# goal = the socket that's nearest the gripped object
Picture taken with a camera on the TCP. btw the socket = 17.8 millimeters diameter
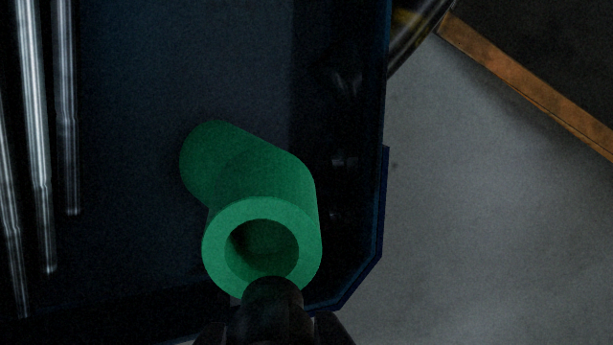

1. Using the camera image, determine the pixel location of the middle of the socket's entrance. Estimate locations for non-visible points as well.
(261, 252)

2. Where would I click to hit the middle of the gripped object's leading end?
(272, 300)

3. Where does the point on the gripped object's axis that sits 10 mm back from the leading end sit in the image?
(271, 330)

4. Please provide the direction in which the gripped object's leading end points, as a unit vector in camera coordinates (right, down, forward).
[-0.03, -0.37, 0.93]

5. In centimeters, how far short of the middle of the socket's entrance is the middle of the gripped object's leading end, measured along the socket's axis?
2.40 cm

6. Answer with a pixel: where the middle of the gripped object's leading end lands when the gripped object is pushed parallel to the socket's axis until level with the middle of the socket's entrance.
(273, 243)

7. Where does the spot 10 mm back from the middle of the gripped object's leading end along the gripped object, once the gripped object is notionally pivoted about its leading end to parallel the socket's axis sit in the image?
(271, 330)

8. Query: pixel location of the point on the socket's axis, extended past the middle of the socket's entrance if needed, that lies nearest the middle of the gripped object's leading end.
(258, 310)

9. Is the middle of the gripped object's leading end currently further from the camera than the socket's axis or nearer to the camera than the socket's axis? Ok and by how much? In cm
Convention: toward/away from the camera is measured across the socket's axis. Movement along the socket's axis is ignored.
Nearer, 0.25 cm

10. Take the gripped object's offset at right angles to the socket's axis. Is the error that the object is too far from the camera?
No
